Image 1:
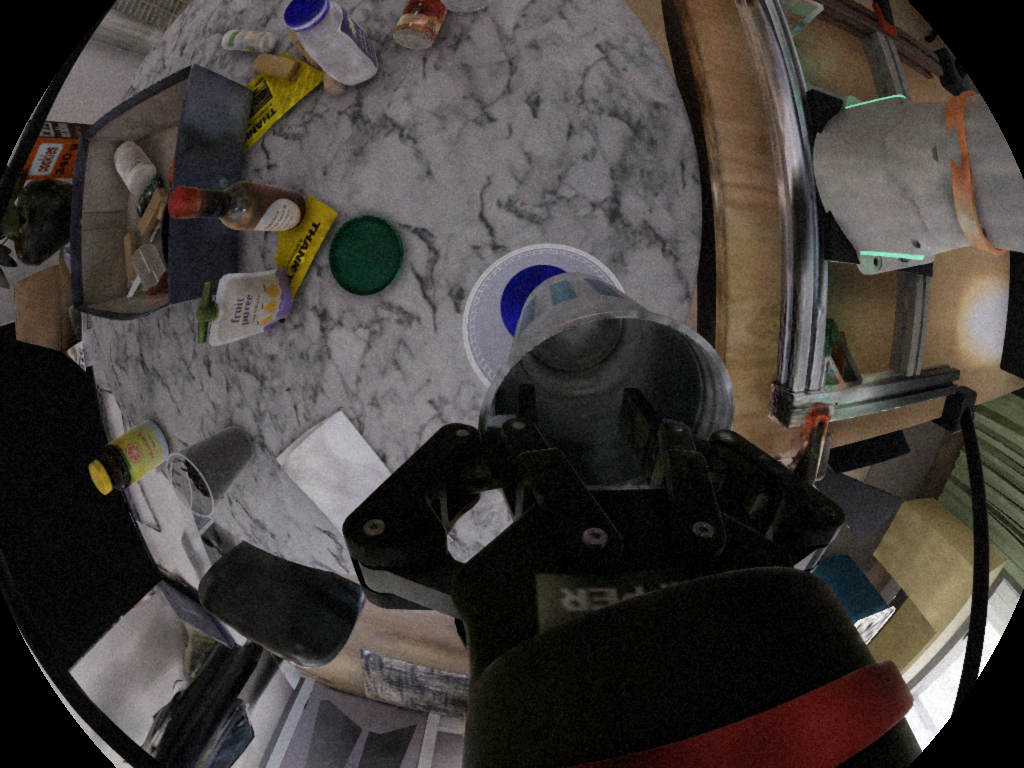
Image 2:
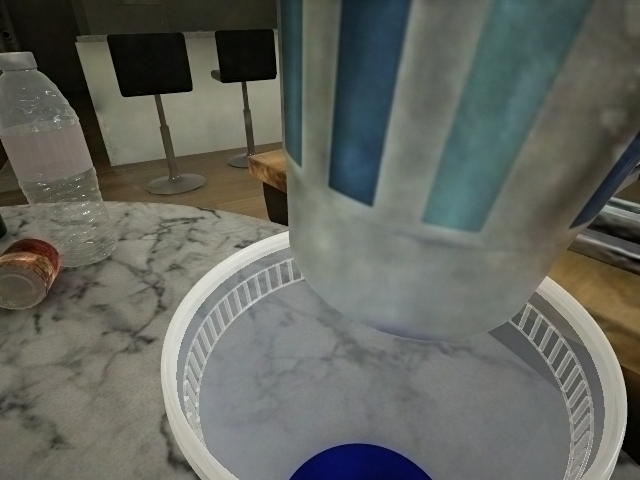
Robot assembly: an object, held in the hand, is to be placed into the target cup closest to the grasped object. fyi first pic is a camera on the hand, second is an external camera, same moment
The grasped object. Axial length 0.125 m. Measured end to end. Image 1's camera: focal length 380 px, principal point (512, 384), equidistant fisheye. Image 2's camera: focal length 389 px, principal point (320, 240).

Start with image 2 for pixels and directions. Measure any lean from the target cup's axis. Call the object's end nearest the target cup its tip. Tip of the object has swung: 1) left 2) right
1
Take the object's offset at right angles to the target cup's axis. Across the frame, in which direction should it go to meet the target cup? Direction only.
left
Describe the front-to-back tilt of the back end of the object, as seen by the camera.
Leaning toward the camera
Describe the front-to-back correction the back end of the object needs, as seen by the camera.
Leaning away from the camera
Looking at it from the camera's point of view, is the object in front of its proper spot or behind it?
behind
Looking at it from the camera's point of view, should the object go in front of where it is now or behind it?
front
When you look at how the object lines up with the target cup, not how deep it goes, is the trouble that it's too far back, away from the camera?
Yes
